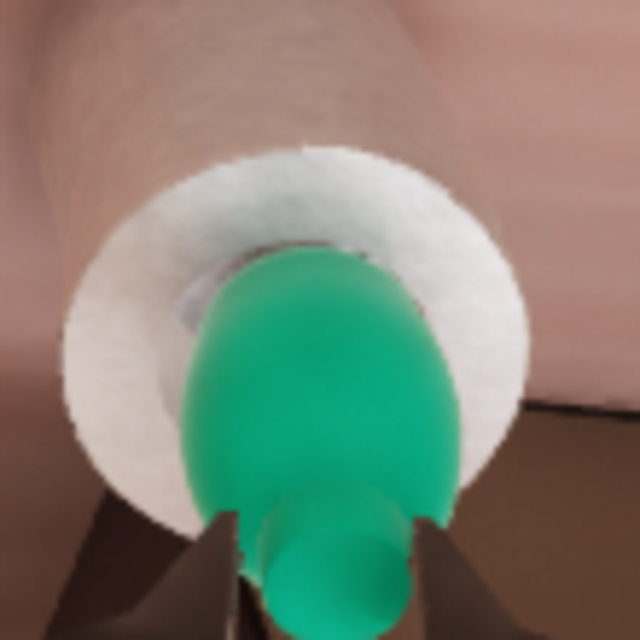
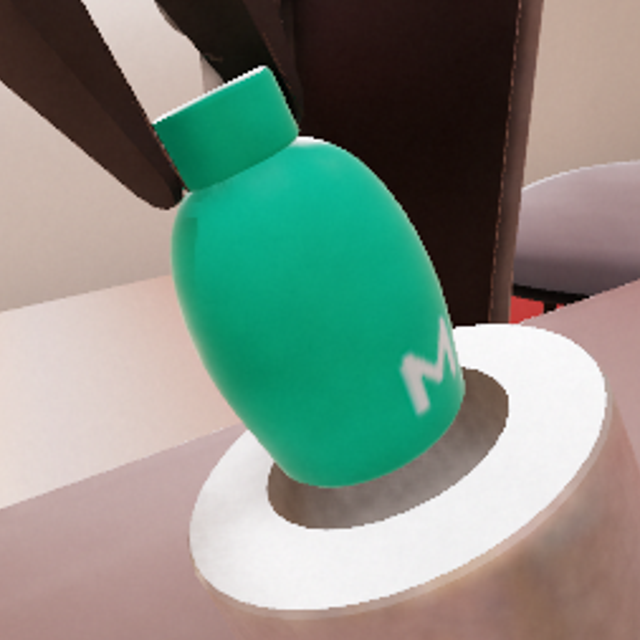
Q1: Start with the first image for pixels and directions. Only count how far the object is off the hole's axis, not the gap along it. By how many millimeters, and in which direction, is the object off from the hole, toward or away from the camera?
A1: 2.8 mm toward the camera

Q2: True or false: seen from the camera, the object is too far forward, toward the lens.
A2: True

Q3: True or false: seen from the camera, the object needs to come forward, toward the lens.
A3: False

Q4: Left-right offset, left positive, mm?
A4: -1.8 mm

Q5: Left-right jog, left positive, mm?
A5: 1.8 mm
